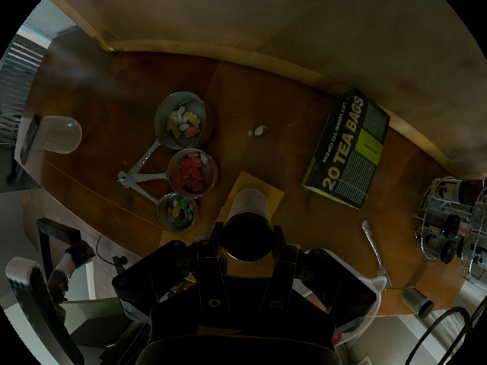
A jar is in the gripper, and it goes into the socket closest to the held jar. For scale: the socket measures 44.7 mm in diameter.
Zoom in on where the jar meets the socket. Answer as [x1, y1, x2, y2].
[200, 160, 300, 260]
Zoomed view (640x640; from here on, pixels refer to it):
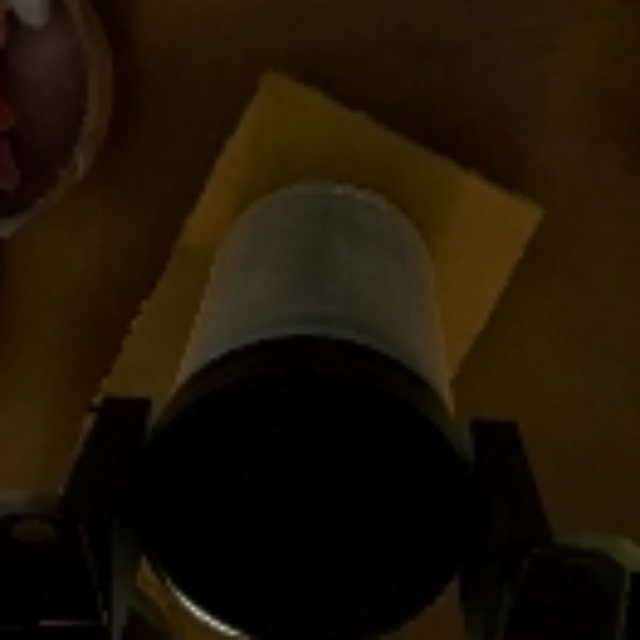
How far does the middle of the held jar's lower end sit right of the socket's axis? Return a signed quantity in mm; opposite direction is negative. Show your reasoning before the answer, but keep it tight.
Leading end at (323, 282), socket at (324, 287)
Gap along the axis ≈ 7.7 mm
Pushed straight in, it lands at (323, 275)
Its miss has a component of 0.4 px left
Scale that way ≈ 4.87 px/mm
Offset = 0.4 / 4.87 = 0.1 mm
So: -0.1
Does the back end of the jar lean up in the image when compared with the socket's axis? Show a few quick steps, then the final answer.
Leading end at (323, 282)
50 mm back along its center line: (314, 393)
If it were straight, that would be at (317, 336)
The difference has a component of 58.9 px down in the image
At about 6.03 px/mm, that's 58.9 / 6.03 = 9.8 mm
Its back end leans asin(9.8 / 50) = 11° that way, so its leading end points up in the image
So: No
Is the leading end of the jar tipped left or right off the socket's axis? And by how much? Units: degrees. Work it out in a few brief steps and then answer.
Leading end at (323, 282)
50 mm back along its center line: (314, 393)
If it were straight, that would be at (317, 336)
The difference has a component of 2.9 px left
At about 6.29 px/mm, that's 2.9 / 6.29 = 0.5 mm
Its back end leans asin(0.5 / 50) = 1° that way, so its leading end points right
So: Right, 1 deg
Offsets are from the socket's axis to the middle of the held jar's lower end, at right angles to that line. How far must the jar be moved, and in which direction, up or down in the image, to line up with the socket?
2.4 mm down
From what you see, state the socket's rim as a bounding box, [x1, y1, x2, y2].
[215, 180, 432, 391]
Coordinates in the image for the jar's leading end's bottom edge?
(323, 378)
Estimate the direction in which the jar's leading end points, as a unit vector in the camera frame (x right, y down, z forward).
[0.06, -0.25, 0.97]
